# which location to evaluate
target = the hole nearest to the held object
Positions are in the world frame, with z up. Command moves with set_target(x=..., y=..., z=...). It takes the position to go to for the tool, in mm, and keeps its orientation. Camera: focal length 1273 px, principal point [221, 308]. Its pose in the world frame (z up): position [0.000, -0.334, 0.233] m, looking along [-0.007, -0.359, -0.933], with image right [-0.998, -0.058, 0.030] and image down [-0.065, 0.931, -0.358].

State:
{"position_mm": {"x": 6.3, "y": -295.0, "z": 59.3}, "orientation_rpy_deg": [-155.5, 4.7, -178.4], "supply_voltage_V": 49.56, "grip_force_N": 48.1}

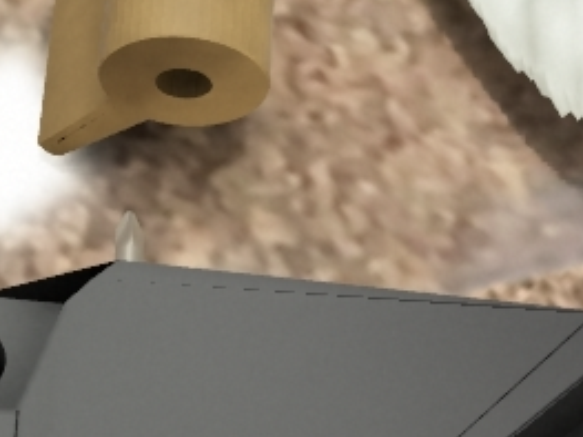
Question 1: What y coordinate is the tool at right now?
-295.0 mm
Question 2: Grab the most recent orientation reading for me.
[-155.5, 4.7, -178.4]
